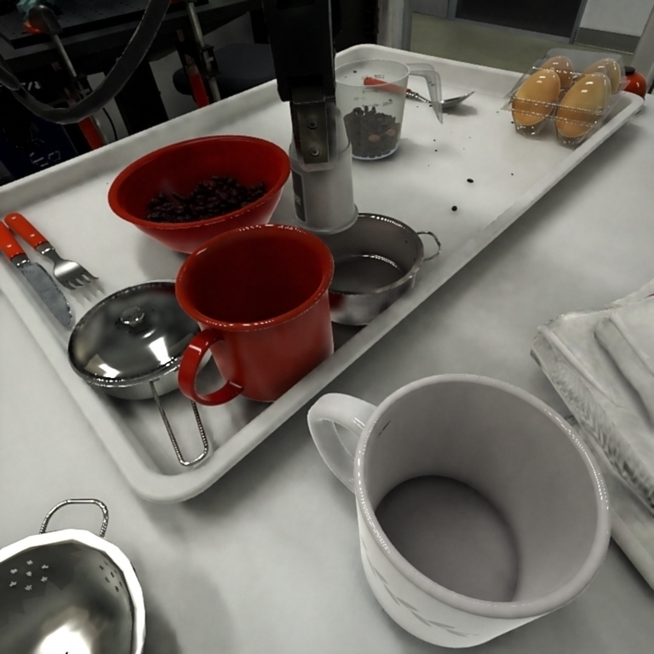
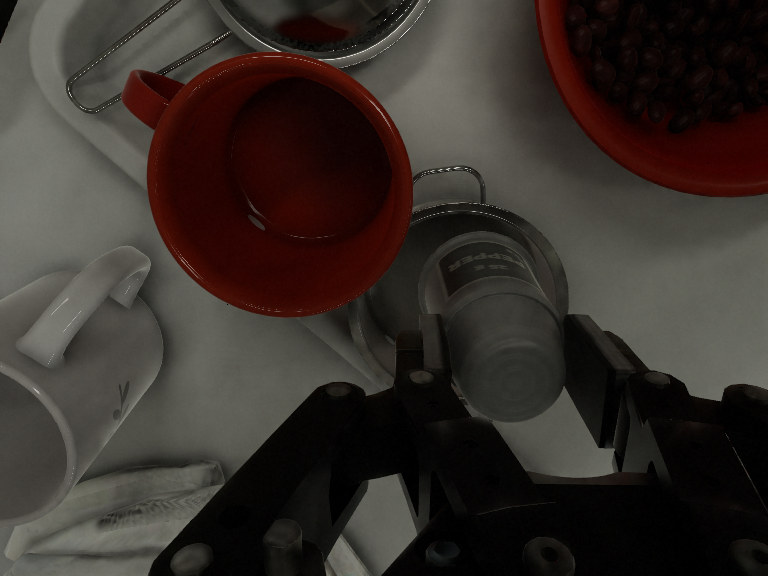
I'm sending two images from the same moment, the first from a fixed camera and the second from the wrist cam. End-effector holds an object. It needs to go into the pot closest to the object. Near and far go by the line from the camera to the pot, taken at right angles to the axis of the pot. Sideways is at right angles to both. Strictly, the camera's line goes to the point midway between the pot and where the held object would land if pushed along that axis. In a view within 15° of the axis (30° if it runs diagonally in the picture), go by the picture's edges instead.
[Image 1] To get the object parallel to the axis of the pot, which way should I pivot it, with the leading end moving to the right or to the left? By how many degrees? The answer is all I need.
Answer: 0°

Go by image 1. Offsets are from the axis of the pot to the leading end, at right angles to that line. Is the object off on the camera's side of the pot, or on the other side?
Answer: the other side

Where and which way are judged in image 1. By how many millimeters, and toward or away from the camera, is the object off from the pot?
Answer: 3.8 mm away from the camera.

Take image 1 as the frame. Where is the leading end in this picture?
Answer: (325, 215)

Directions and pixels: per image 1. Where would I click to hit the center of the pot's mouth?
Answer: (356, 249)

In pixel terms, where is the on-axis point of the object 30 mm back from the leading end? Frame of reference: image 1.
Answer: (322, 176)

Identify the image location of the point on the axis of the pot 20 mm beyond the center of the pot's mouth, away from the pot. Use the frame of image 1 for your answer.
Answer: (356, 226)

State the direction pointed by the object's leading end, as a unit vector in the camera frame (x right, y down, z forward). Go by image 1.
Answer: [0.07, 0.66, 0.75]

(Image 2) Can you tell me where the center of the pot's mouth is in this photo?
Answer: (458, 311)

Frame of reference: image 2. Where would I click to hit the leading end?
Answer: (477, 288)

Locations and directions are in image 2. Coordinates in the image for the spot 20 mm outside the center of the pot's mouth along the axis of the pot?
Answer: (463, 329)

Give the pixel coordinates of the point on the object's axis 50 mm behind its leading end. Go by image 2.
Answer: (501, 347)

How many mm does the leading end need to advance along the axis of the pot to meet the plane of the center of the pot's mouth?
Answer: 28.3 mm

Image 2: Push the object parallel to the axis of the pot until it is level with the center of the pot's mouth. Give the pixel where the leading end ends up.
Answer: (468, 265)

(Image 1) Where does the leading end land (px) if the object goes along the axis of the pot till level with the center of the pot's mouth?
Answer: (328, 248)

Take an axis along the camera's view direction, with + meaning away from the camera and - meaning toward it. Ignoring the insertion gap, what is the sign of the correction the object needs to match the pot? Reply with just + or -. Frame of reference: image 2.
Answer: +

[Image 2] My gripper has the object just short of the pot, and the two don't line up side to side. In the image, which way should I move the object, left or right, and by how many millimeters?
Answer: Left, 10.7 mm

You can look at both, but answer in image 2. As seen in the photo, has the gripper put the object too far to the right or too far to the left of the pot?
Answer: It has put it too far to the right.
